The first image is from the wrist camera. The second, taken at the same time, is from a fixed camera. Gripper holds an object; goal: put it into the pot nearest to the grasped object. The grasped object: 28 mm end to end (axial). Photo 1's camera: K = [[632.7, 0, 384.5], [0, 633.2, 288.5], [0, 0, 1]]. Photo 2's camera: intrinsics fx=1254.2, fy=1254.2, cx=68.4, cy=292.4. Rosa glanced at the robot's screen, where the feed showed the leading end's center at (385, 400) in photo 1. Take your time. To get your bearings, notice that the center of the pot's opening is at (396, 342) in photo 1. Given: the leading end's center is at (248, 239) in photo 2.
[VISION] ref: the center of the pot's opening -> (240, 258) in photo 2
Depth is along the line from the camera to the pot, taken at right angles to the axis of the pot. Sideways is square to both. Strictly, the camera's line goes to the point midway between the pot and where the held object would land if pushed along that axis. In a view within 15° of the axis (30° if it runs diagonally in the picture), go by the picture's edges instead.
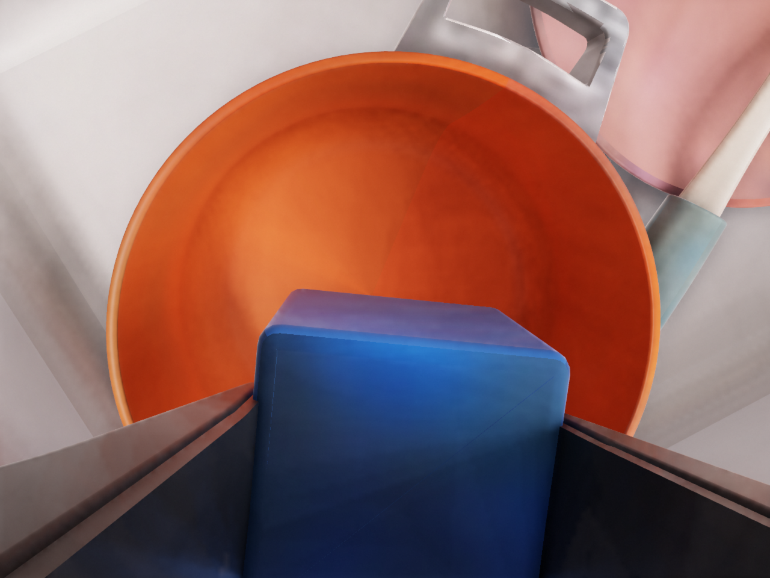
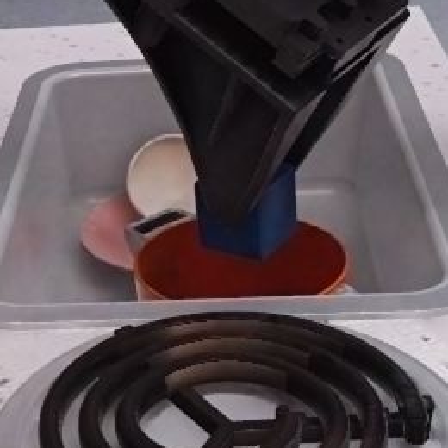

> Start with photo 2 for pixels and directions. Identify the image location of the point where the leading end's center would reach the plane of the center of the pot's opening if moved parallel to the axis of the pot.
(249, 264)
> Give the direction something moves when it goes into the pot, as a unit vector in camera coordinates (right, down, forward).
[0.08, 0.87, 0.49]
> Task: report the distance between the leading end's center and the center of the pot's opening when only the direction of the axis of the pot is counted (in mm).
11.0
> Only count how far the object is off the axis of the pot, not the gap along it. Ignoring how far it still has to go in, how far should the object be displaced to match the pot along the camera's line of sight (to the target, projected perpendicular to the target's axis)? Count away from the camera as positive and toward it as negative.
+4.8 mm
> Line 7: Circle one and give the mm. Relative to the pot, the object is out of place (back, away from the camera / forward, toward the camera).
Forward, toward the camera, 4.8 mm
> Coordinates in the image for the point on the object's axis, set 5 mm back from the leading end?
(247, 227)
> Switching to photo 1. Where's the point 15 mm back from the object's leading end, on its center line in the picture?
(392, 441)
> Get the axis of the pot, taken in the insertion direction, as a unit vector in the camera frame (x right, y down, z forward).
[-0.11, -0.15, 0.98]
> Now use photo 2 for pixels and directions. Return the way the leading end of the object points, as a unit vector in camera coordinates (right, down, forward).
[0.13, 0.85, 0.52]
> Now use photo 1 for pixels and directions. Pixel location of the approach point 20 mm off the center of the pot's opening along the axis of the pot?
(417, 381)
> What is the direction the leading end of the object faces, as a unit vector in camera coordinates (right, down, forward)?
[-0.05, -0.13, 0.99]
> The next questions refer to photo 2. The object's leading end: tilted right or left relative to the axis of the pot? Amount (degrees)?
3 degrees right
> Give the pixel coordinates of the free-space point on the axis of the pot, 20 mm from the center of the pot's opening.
(239, 212)
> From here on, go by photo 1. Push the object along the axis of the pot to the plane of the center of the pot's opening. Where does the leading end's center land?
(377, 376)
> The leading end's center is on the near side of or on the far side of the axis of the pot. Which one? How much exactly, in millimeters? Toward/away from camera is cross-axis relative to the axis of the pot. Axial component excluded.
3.7 mm to the far side
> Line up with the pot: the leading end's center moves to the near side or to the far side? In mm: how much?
3.7 mm to the near side
